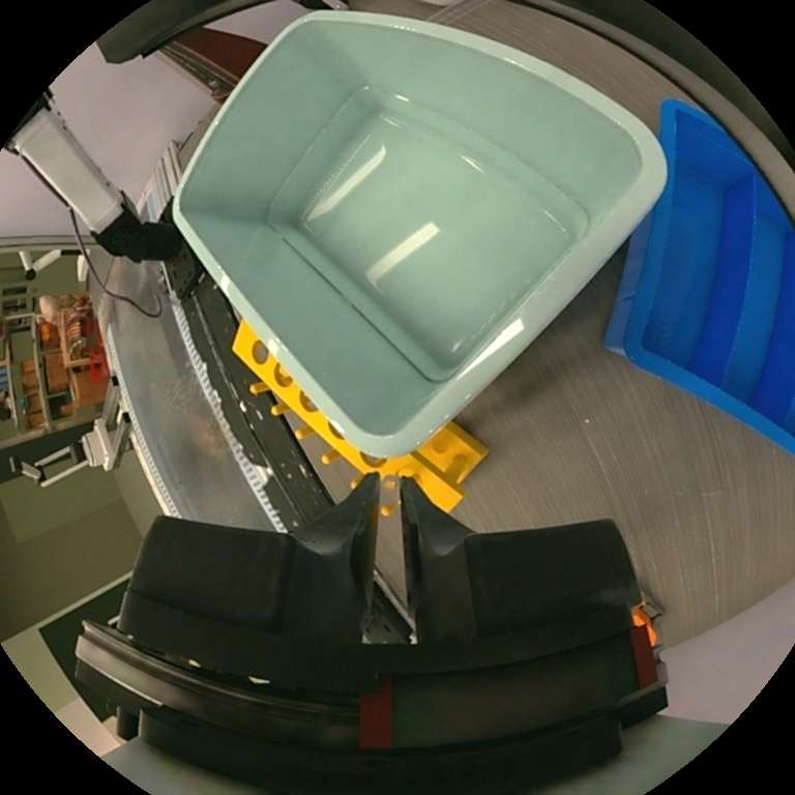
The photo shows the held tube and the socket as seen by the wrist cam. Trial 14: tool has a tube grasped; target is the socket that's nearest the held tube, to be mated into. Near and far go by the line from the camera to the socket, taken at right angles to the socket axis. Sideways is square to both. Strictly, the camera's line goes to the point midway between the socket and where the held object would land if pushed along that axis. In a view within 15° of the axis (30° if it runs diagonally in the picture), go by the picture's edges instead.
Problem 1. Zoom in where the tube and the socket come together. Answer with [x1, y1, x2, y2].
[330, 430, 440, 540]
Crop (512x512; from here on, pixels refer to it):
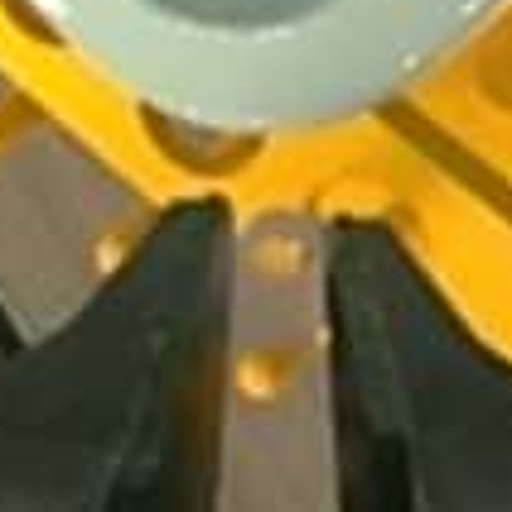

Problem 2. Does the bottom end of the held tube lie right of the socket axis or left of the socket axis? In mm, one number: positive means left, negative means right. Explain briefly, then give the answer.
Leading end at [280, 244], socket at [363, 247]
Gap along the axis ≈ 7.3 mm
Pushed straight in, it lands at [301, 223]
Its miss has a component of 61.7 px left
Scale that way ≈ 6.66 px/mm
Offset = 61.7 / 6.66 = 9.3 mm
Answer: 9.3

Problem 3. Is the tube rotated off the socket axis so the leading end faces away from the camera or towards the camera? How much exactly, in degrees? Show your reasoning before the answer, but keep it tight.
If it were straight, the tube would be seen about 37° from end-on
It's seen about 4° from end-on
Its back end leans 37 - 4 = 33° towards the camera, so its leading end points away from the camera
Answer: away, 33°

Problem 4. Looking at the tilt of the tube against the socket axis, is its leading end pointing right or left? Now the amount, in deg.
left, 3°
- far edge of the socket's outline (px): [323, 289]
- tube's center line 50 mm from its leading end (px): [277, 271]
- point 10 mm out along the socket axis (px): [337, 277]
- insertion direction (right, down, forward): [0.40, -0.20, 0.89]
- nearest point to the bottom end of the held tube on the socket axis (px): [344, 268]
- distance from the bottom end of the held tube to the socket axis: 10.3 mm
